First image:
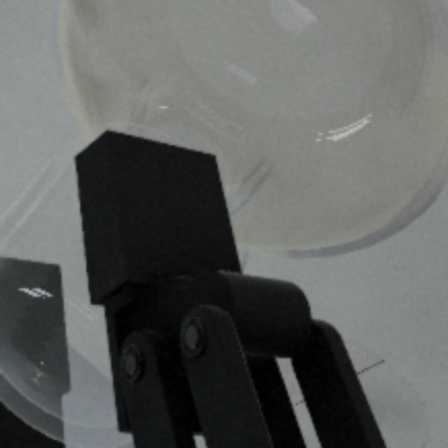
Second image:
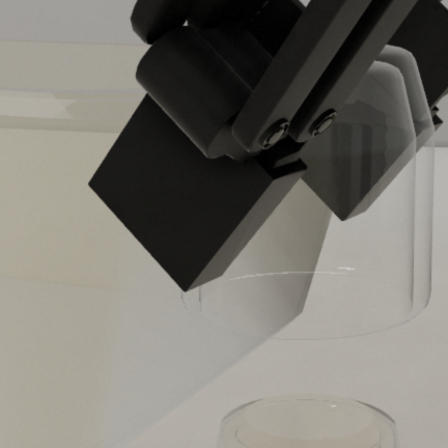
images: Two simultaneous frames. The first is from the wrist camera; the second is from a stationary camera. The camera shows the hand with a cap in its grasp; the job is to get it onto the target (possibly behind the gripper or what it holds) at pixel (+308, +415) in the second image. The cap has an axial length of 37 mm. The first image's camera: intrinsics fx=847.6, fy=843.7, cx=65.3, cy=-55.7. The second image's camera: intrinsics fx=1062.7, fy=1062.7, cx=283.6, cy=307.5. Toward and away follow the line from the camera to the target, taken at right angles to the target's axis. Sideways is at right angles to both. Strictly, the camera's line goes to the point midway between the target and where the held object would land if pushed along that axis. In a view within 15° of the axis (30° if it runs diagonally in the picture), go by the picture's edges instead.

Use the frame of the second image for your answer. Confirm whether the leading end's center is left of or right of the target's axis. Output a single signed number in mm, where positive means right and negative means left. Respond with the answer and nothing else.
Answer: -0.4

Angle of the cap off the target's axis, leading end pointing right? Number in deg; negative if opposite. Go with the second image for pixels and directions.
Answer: 1

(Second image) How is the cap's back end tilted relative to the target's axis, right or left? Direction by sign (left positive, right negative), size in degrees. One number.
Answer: 1

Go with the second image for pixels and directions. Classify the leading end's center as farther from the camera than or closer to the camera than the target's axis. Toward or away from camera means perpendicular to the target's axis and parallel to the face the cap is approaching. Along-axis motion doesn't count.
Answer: farther

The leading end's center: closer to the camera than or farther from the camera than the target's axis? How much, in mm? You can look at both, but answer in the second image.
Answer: 2.3 mm farther
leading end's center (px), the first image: (150, 207)
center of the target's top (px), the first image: (182, 167)
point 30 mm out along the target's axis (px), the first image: (112, 279)
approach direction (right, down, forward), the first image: [0.46, -0.34, 0.82]
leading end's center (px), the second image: (306, 307)
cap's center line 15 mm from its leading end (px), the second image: (304, 199)
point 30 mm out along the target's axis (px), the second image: (310, 202)
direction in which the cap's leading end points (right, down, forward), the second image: [0.02, 0.96, 0.27]
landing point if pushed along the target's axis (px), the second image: (305, 409)
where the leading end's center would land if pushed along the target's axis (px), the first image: (183, 157)

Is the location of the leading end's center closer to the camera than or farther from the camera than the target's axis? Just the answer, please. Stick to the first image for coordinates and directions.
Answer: closer

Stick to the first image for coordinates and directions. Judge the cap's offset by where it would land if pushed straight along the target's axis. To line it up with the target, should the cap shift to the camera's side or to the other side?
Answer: the other side
